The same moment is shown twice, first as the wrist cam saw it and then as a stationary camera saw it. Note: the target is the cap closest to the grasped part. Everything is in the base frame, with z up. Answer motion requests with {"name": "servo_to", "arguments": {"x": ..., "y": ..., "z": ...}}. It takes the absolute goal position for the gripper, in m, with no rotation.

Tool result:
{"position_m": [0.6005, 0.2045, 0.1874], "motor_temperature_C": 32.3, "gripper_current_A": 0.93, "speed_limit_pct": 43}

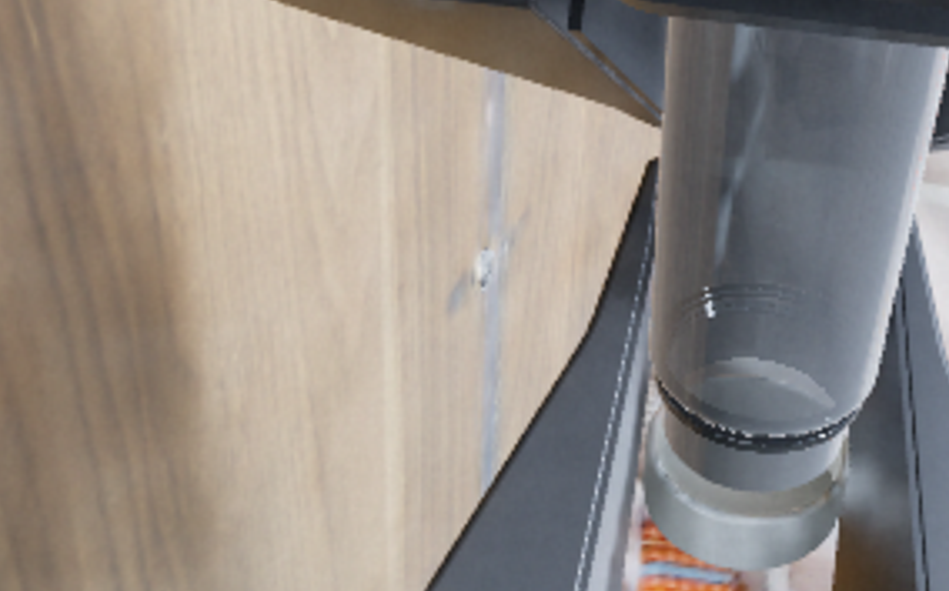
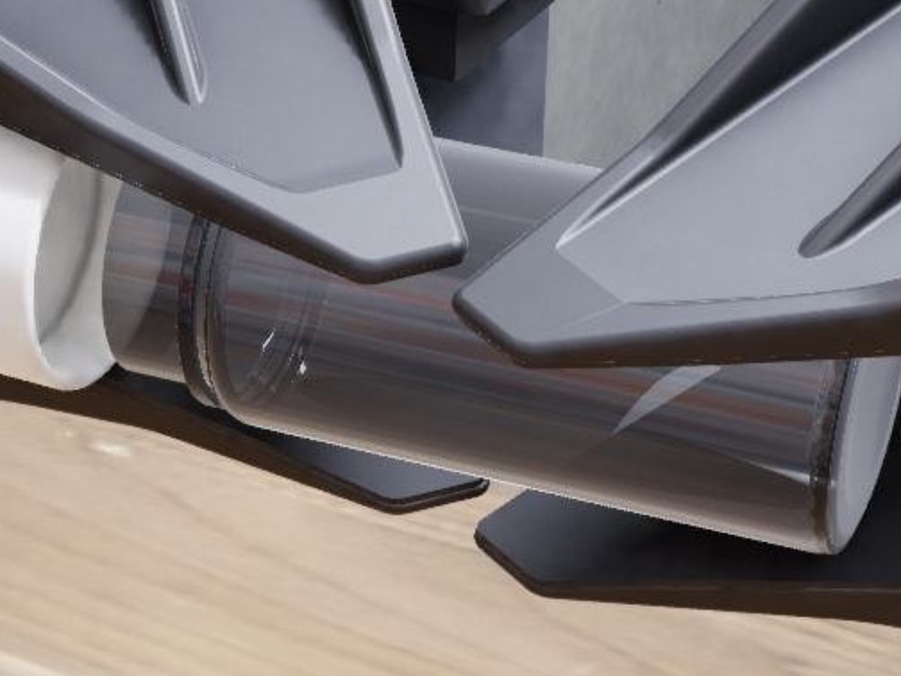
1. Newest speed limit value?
43%
